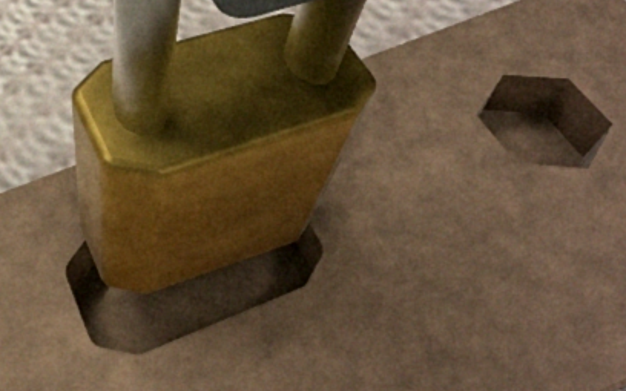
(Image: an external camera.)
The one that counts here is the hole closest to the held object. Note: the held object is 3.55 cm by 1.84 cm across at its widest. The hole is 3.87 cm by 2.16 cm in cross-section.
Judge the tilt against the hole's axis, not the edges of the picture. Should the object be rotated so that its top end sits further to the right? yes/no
no

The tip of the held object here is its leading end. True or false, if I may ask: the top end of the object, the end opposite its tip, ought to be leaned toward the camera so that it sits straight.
True

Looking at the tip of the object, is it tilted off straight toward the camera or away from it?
Toward

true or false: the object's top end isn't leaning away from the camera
false

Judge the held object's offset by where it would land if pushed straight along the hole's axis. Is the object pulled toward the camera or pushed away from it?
pushed

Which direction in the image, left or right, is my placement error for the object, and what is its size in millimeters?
Right, 0.7 mm

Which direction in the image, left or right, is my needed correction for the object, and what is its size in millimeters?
Left, 0.7 mm
